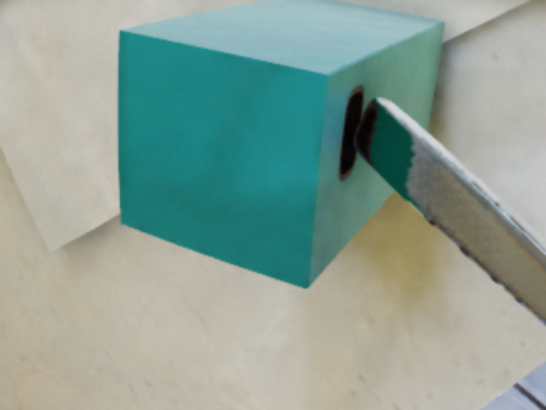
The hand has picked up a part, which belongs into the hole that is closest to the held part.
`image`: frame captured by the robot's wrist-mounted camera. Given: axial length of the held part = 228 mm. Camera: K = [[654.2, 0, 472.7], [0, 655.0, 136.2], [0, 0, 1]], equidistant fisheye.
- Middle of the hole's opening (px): (351, 133)
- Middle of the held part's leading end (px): (364, 118)
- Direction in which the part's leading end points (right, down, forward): [-0.67, -0.56, 0.48]
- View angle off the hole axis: 71°
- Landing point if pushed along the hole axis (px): (356, 116)

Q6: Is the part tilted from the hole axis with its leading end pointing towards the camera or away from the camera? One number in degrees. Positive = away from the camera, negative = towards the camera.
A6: 22

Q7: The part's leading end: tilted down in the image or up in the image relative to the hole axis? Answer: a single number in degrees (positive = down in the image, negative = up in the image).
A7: -24

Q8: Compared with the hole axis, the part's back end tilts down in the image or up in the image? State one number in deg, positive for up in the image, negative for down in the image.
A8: -24
